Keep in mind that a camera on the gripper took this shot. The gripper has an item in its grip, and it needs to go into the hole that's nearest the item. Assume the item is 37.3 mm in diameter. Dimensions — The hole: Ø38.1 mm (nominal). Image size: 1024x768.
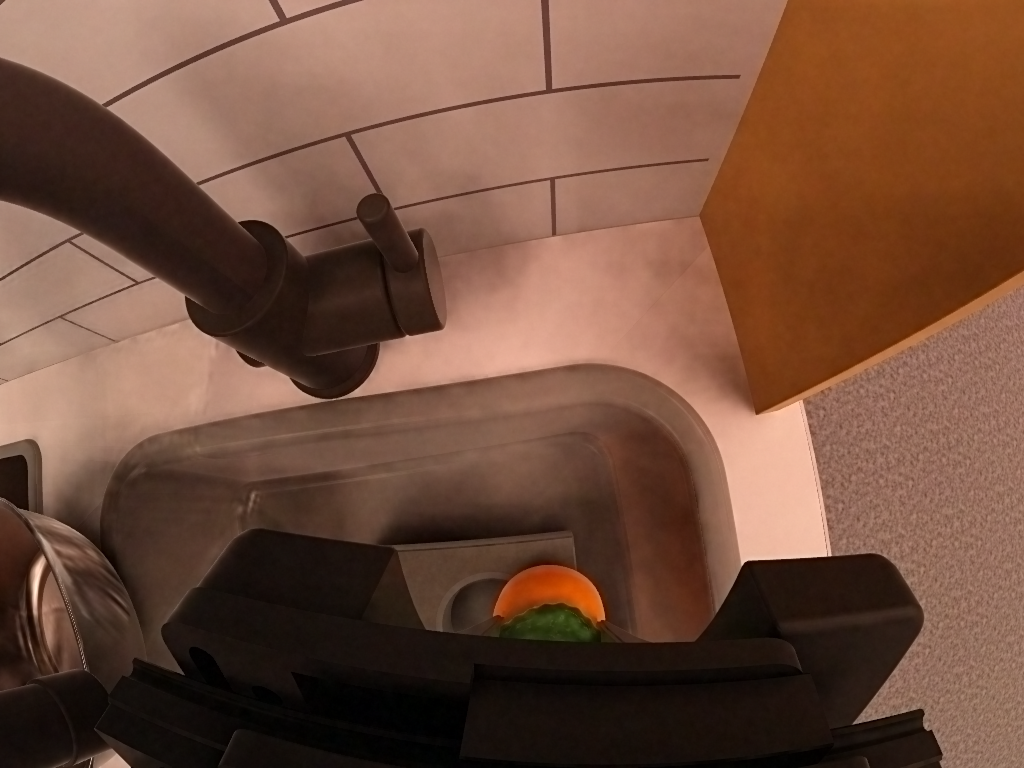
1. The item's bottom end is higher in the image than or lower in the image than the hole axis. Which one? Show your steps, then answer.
Leading end at (549,613), hole at (492,628)
Gap along the axis ≈ 7.0 mm
Pushed straight in, it lands at (549,609)
Its miss has a component of 19.3 px toward the top of the picture
Scale that way ≈ 2.6 px/mm
Offset = 19.3 / 2.6 = 7.4 mm
Answer: Higher
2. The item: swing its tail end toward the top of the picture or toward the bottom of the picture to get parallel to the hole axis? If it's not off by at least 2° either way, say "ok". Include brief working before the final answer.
Leading end at (549,613)
20 mm back along its center line: (548,632)
If it were straight, that would be at (548,626)
The difference has a component of 6.3 px toward the bottom of the picture
At about 3.0 px/mm, that's 6.3 / 3.0 = 2.1 mm
Its tail end leans asin(2.1 / 20) = 6° that way, so its leading end points toward the top of the picture
Answer: Up
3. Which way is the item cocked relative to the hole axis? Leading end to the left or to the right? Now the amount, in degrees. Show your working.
Leading end at (549,613)
20 mm back along its center line: (548,632)
If it were straight, that would be at (548,626)
The difference has a component of 0.5 px to the left
At about 3.2 px/mm, that's 0.5 / 3.2 = 0.2 mm
Its tail end leans asin(0.2 / 20) = 1° that way, so its leading end points to the right
Answer: 1° right
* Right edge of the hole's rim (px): (545,628)
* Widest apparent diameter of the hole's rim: 103 px
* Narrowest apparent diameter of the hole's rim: 96 px
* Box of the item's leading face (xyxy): [497, 564, 602, 660]
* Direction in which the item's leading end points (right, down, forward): [0.09, 0.12, 0.99]
